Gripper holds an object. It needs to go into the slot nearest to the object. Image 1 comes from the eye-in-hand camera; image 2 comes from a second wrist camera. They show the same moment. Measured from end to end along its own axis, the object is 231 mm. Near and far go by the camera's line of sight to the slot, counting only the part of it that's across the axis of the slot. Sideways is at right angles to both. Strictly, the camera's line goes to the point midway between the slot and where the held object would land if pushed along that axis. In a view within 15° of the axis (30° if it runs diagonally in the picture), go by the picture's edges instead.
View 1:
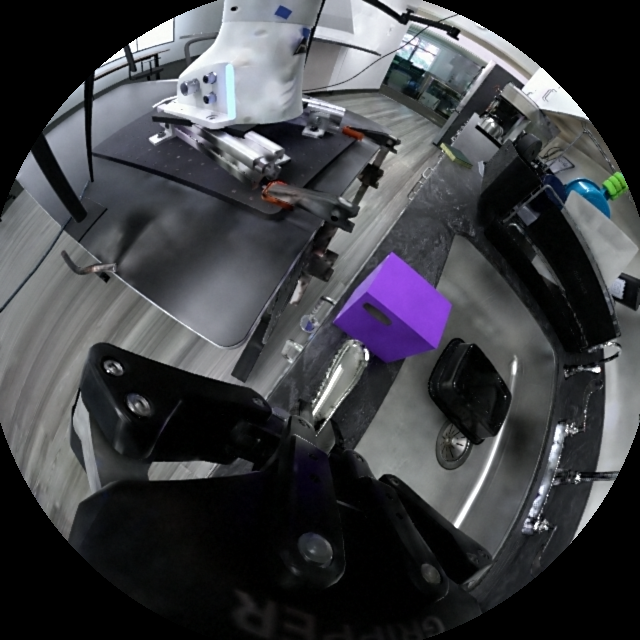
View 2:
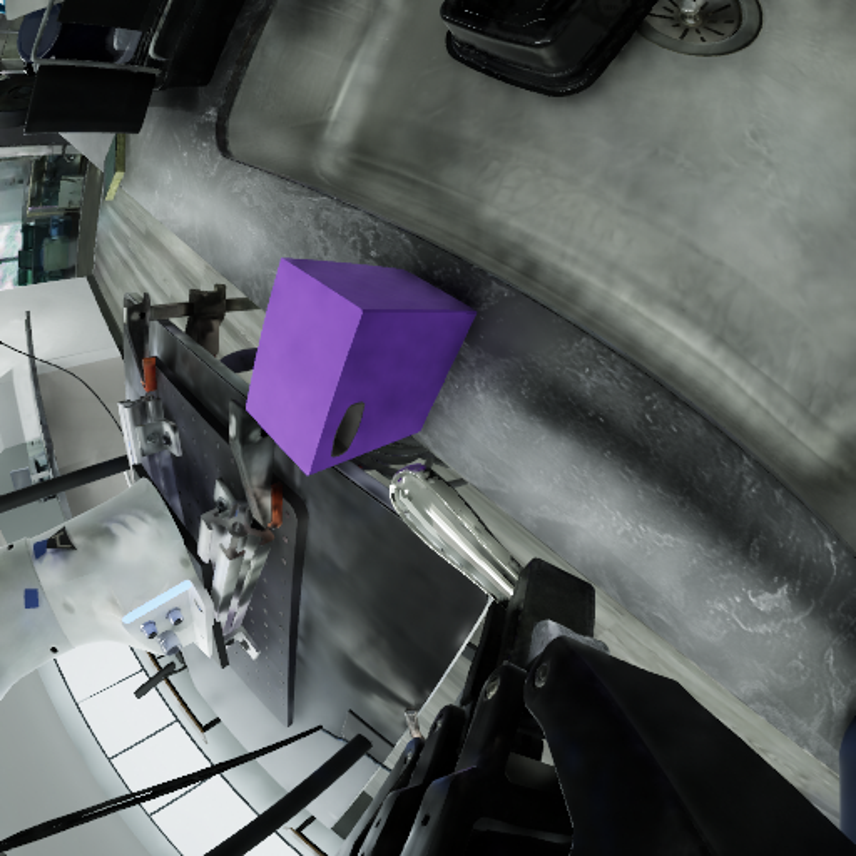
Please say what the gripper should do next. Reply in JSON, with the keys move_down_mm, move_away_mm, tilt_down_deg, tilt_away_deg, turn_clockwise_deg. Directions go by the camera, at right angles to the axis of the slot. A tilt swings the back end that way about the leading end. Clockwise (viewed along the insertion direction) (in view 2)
{"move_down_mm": 0.0, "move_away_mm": 0.4, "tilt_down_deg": -4, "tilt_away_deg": 4, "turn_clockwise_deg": 0}
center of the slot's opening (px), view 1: (377, 314)
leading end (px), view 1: (360, 343)
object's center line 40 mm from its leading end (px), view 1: (328, 397)
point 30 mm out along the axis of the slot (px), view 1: (356, 349)
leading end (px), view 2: (398, 475)
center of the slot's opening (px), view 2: (347, 430)
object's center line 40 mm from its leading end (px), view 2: (485, 562)
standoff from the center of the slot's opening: 25 mm
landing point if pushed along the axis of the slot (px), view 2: (347, 430)
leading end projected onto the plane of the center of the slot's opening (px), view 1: (377, 314)
